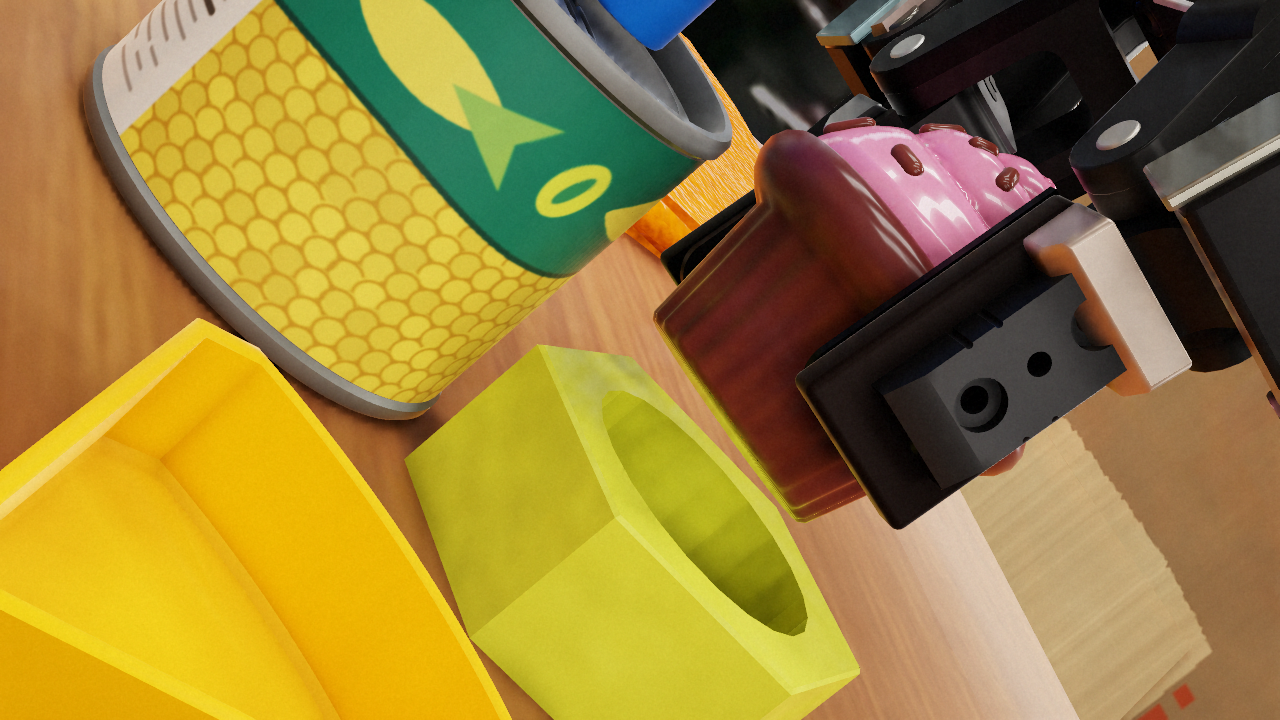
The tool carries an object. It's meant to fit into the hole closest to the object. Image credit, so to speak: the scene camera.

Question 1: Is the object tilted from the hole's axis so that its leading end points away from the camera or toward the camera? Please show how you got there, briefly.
If it were straight, the object would be seen about 76° from end-on
It's seen about 93° from end-on
Its tail end leans 93 - 76 = 17° away from the camera, so its leading end points toward the camera
Answer: toward
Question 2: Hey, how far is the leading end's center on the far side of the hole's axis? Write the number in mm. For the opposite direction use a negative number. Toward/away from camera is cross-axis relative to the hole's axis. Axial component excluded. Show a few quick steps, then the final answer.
Leading end at (724, 420), hole at (706, 510)
Gap along the axis ≈ 10.9 mm
Pushed straight in, it lands at (660, 473)
Its miss has a component of 11.2 px toward the camera
Scale that way ≈ 2.08 px/mm
Offset = 11.2 / 2.08 = 5.4 mm
Answer: -5.4
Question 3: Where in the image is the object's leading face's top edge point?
(648, 313)
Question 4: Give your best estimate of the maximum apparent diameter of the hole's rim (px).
311 px
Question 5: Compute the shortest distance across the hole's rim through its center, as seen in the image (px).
82 px
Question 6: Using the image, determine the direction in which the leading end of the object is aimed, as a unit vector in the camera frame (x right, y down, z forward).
[-0.82, 0.58, -0.03]
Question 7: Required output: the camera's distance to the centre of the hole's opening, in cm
29.8 cm
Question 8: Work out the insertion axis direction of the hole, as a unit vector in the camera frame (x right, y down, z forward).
[-0.74, 0.63, 0.25]
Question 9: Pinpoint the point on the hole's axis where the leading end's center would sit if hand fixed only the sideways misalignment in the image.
(769, 459)
